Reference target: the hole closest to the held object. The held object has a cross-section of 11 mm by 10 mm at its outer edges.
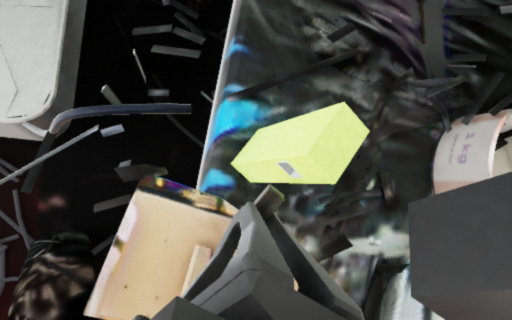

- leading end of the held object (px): (277, 191)
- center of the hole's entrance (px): (289, 169)
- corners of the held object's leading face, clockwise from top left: (269, 183), (284, 194), (285, 200), (269, 188)
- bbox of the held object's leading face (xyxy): [269, 183, 285, 200]
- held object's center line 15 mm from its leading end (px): (260, 211)
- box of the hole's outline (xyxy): [277, 162, 301, 176]
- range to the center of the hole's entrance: 19.1 cm
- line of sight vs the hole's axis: 69°
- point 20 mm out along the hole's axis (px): (269, 196)
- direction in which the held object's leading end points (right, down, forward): [0.62, -0.77, -0.16]
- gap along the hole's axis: 16 mm
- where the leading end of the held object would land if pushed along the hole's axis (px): (292, 169)
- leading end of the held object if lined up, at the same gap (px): (273, 190)
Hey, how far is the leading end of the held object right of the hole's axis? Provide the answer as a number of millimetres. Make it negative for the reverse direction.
2
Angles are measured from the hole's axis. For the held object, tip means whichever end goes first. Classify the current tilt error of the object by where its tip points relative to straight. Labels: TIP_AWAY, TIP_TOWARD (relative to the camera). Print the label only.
TIP_TOWARD
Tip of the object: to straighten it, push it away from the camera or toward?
Away
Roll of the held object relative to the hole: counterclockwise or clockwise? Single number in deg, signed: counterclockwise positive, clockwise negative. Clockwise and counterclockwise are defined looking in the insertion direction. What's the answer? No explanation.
12
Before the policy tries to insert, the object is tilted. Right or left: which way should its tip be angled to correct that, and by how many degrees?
Left, 4 degrees
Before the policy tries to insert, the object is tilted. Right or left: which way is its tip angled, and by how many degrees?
Right, 4 degrees
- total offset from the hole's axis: 4 mm
